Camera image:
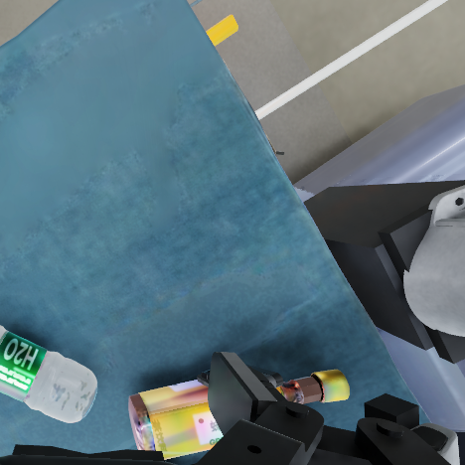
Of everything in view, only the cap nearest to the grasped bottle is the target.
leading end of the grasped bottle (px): (313, 388)
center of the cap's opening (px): (316, 387)
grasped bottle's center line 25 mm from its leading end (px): (292, 393)
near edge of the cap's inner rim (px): (322, 386)
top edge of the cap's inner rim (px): (312, 374)
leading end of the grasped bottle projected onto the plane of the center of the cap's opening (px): (317, 387)

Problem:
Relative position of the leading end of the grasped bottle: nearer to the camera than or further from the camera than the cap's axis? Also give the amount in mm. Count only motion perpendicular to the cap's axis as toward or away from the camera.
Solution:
Hard to tell from this view: probably between 12 mm nearer and 0 mm. A closer look or another angle would help.

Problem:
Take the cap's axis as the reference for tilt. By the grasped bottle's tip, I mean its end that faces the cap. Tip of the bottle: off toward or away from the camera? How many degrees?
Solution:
Away, 7°

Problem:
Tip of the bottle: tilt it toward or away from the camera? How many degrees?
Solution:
Toward, 7°

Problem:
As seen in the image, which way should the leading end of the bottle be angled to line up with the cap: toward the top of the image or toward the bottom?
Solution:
bottom

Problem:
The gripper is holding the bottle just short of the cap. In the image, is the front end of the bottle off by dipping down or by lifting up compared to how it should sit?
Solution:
up
